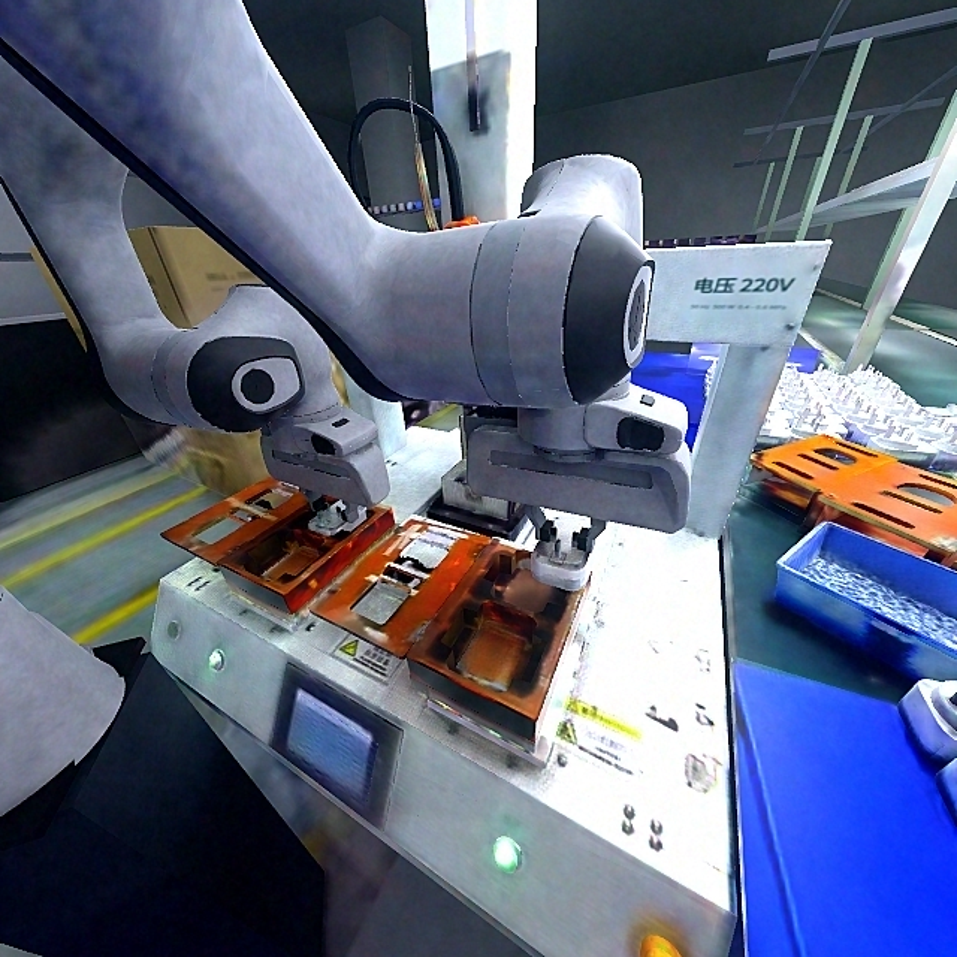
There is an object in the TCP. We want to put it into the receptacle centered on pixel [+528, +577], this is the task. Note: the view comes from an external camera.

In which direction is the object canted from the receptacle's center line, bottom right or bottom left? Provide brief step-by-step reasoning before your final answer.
Bottom at (565,561)
50 mm back along its center line: (566,525)
If it were straight, that would be at (569,524)
The difference has a component of 3.2 px left
At about 1.03 px/mm, that's 3.2 / 1.03 = 3.1 mm
Its upper end leans asin(3.1 / 50) = 4° that way, so its bottom points right
So: right
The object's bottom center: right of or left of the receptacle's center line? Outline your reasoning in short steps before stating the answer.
Bottom at (565,561), receptacle at (528,577)
Gap along the axis ≈ 31.4 mm
Pushed straight in, it lands at (563,582)
Its miss has a component of 35.2 px right
Scale that way ≈ 0.91 px/mm
Offset = 35.2 / 0.91 = 38.7 mm
So: right
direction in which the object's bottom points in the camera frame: [0.11, 0.84, 0.53]
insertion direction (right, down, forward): [0.04, 0.86, 0.51]
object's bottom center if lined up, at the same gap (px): (529,557)
